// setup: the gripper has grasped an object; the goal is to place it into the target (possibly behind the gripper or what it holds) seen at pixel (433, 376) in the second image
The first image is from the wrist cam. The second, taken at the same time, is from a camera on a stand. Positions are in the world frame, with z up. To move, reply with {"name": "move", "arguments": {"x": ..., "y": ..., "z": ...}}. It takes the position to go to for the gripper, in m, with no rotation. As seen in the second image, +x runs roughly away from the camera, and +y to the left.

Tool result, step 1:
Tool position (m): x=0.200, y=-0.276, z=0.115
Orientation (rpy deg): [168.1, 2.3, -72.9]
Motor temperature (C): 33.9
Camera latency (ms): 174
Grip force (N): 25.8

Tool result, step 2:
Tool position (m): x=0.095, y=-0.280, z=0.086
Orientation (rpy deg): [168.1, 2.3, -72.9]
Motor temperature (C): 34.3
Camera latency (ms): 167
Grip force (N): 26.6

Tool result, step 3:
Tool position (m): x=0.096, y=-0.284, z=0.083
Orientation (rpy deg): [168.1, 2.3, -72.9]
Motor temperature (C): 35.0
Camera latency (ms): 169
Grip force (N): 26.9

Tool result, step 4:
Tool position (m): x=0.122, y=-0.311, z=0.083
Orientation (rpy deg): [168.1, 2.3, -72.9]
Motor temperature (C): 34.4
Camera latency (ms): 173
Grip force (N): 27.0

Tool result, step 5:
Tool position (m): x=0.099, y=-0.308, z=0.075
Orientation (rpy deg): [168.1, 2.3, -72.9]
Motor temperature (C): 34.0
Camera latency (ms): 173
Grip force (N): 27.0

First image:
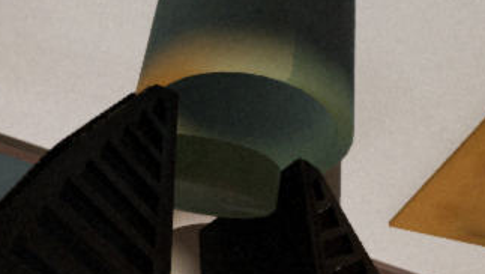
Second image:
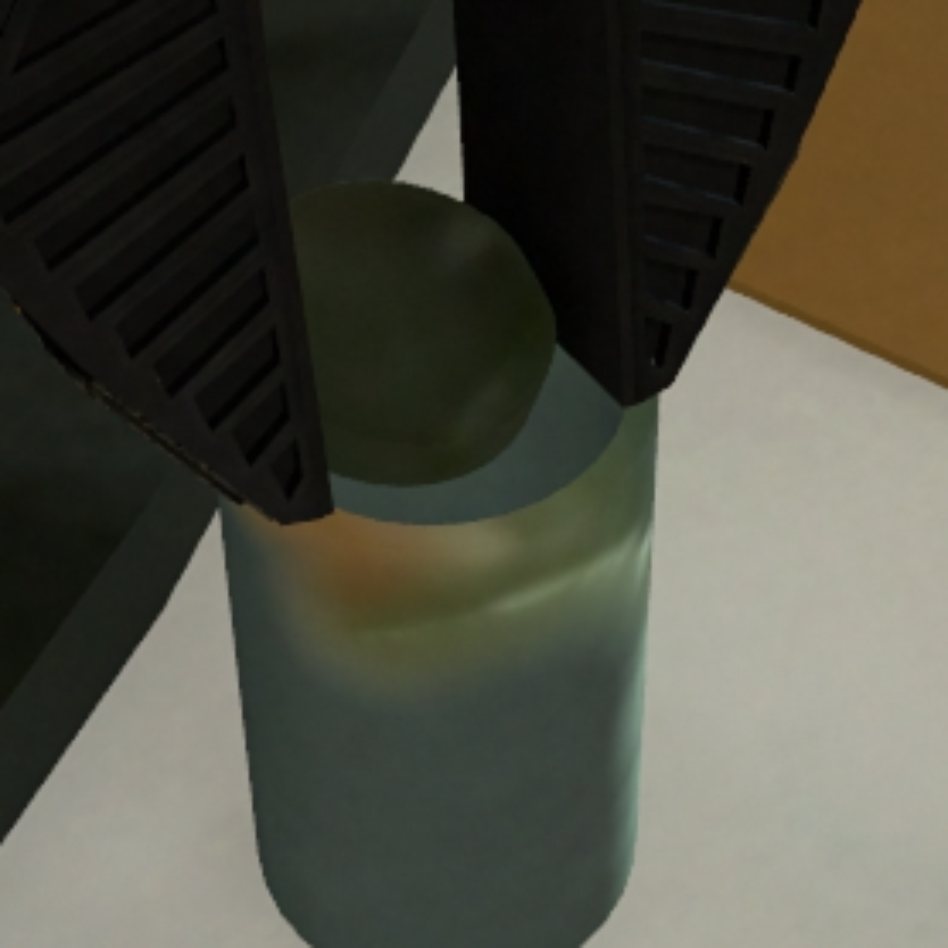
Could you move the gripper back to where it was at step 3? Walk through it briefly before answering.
Now at x=0.099, y=-0.308, z=0.075
Move by x=-0.003, y=0.024, z=0.008
x: 0.099 - 0.003 = 0.096
y: -0.308 + 0.024 = -0.284
z: 0.075 + 0.008 = 0.083
Answer: {"name": "move", "arguments": {"x": 0.096, "y": -0.284, "z": 0.083}}
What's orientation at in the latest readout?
[168.1, 2.3, -72.9]
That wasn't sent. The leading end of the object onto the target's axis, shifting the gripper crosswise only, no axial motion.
{"name": "move", "arguments": {"x": 0.103, "y": -0.313, "z": 0.075}}
